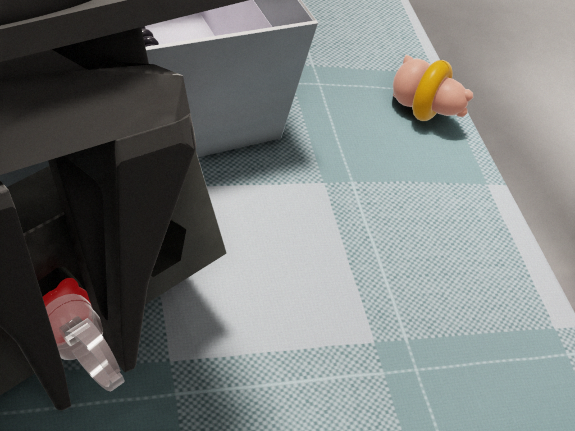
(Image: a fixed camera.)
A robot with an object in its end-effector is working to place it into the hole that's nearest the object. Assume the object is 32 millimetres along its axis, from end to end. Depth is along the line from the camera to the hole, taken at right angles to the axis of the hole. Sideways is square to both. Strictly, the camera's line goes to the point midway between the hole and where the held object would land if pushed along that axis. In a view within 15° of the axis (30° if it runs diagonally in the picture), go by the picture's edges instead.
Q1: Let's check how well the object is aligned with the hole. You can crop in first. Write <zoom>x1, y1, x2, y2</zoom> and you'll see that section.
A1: <zoom>0, 200, 190, 390</zoom>
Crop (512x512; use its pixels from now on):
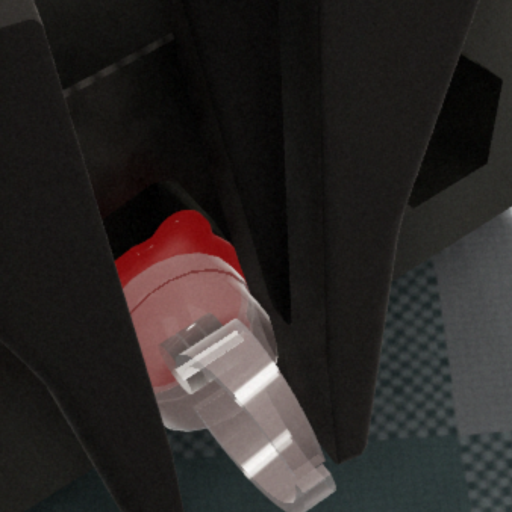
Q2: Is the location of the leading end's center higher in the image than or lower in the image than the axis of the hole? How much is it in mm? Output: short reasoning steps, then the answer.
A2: Leading end at [153, 306], hole at [143, 292]
Gap along the axis ≈ 3.3 mm
Pushed straight in, it lands at [141, 293]
Its miss has a component of 2.2 px down in the image
Scale that way ≈ 9.67 px/mm
Offset = 2.2 / 9.67 = 0.2 mm
So: Lower, 0.2 mm
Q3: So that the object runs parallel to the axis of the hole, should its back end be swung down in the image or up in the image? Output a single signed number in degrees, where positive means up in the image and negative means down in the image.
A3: 2
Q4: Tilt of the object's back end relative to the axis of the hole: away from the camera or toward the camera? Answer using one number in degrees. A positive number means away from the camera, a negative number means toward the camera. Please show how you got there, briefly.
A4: Leading end at [153, 306]
30 mm back along its center line: [301, 466]
If it were straight, that would be at [283, 431]
The difference has a component of 40.6 px away from the camera
At about 7.85 px/mm, that's 40.6 / 7.85 = 5.2 mm
Its back end leans asin(5.2 / 30) = 10° that way, so its leading end points toward the camera
So: 10
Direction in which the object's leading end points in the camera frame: [-0.66, -0.45, 0.61]
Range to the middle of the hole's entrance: 24.3 cm
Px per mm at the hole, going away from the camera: 7.7
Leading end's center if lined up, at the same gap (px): [156, 305]
